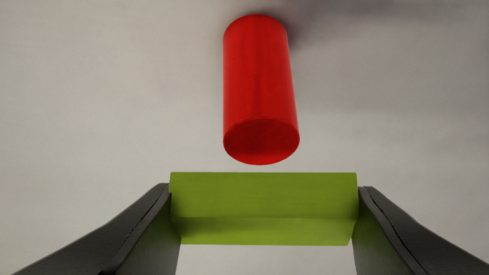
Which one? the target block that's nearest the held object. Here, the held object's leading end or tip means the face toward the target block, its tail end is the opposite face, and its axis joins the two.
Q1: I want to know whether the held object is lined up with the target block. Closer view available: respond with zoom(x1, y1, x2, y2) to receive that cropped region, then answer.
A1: zoom(160, 25, 410, 275)
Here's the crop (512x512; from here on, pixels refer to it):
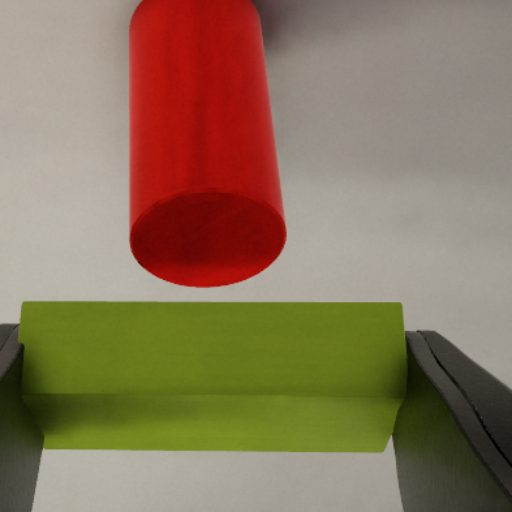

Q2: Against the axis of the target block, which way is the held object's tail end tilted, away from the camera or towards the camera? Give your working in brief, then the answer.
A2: If it were straight, the held object would be seen about 56° from end-on
It's seen about 68° from end-on
Its tail end leans 68 - 56 = 12° away from the camera, so its leading end points towards the camera
Final answer: Away

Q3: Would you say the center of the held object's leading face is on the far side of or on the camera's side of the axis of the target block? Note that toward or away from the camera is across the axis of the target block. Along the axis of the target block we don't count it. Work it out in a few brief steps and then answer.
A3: Leading end at [211, 336], target block at [208, 242]
Gap along the axis ≈ 19.2 mm
Pushed straight on, it lands at [205, 232]
Its miss has a component of 9.9 px towards the camera
Scale that way ≈ 4.08 px/mm
Offset = 9.9 / 4.08 = 2.4 mm
Final answer: Camera's side

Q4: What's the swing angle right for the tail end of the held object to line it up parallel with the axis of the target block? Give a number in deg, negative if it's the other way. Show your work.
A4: Leading end at [211, 336]
10 mm back along its center line: [211, 404]
If it were straight, that would be at [215, 397]
The difference has a component of 4.6 px left
At about 7.29 px/mm, that's 4.6 / 7.29 = 0.6 mm
Its tail end leans asin(0.6 / 10) = 3° that way, so its leading end points right
Final answer: 3
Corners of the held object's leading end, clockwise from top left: [21, 299], [402, 301], [378, 369], [49, 367]
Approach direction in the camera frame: [-0.03, -0.77, 0.64]
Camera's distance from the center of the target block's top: 16.5 cm
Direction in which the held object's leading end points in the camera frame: [0.02, -0.89, 0.46]
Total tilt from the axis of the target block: 12°
